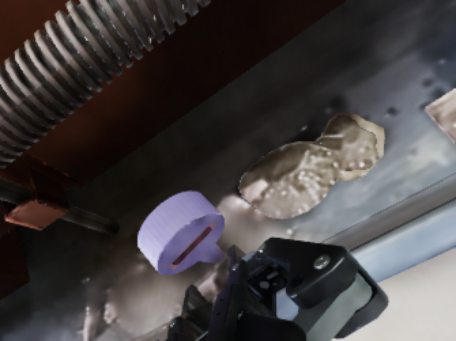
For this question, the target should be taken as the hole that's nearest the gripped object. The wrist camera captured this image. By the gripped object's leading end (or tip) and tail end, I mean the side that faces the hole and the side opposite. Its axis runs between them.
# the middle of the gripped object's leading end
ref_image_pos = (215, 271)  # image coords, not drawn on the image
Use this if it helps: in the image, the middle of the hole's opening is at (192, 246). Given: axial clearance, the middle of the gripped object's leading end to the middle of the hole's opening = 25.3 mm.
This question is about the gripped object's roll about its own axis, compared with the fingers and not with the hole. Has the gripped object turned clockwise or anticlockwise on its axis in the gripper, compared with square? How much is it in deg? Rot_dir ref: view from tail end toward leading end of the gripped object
Anticlockwise, 1°

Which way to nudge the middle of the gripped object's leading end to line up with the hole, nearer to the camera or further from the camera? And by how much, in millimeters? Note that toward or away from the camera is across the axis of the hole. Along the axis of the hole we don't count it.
Can't tell exactly from this view: probably between 10.0 mm nearer and 0.0 mm. A closer look or another angle would help.

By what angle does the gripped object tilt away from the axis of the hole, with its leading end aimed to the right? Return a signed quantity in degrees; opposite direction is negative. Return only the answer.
+2

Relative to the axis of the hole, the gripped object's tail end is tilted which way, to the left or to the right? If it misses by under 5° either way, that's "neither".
neither

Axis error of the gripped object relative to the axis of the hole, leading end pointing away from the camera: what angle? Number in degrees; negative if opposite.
-1

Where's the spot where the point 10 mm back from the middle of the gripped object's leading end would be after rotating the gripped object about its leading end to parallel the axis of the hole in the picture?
(224, 281)

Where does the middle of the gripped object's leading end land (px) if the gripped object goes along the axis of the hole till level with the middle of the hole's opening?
(194, 247)
